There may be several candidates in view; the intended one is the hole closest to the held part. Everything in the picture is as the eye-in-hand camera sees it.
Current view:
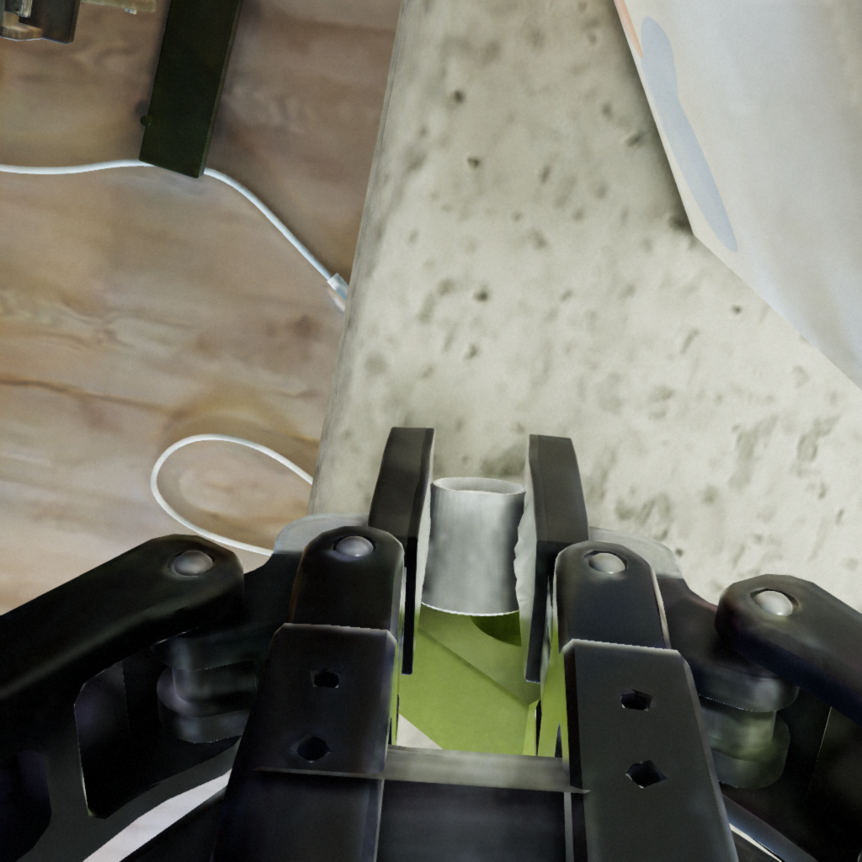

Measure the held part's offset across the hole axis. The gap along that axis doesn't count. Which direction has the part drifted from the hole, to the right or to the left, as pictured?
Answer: It has drifted to the left.
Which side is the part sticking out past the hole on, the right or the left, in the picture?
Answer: left
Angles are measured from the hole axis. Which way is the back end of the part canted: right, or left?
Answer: It's canted left.
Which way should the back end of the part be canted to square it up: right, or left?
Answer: It should be canted right.
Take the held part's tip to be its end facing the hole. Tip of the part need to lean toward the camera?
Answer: No
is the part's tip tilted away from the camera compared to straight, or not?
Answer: no
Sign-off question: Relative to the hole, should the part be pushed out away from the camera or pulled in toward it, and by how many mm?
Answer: Out away from the camera, 10.8 mm
